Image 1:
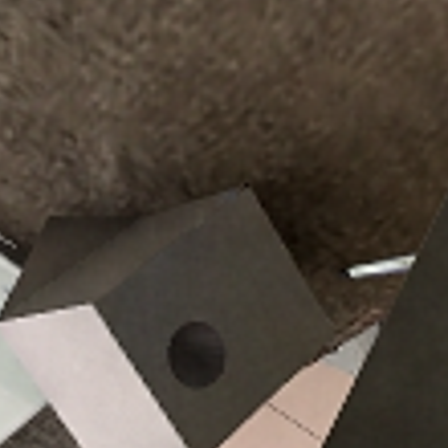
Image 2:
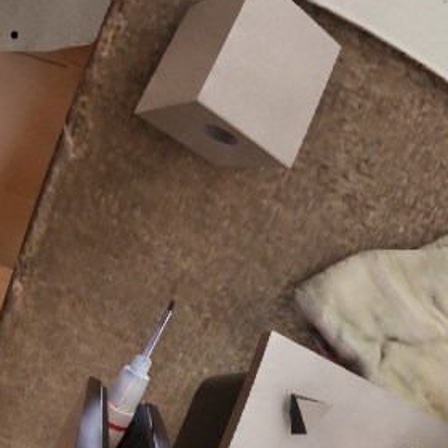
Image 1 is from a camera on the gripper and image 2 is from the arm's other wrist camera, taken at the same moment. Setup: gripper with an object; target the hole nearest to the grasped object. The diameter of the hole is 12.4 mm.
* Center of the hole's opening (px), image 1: x=197, y=355
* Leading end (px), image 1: x=339, y=274
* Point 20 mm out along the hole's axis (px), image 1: x=259, y=349
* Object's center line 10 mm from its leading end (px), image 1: x=387, y=266
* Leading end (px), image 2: x=174, y=300
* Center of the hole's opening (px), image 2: x=218, y=134
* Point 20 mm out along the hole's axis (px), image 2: x=190, y=194
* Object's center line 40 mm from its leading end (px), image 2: x=112, y=417
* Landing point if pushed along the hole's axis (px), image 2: x=245, y=153
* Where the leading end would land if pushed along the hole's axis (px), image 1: x=166, y=305
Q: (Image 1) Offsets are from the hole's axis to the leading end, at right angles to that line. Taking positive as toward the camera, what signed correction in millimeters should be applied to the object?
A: -5.1 mm
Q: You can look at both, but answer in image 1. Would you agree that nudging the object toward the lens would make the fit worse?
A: Yes
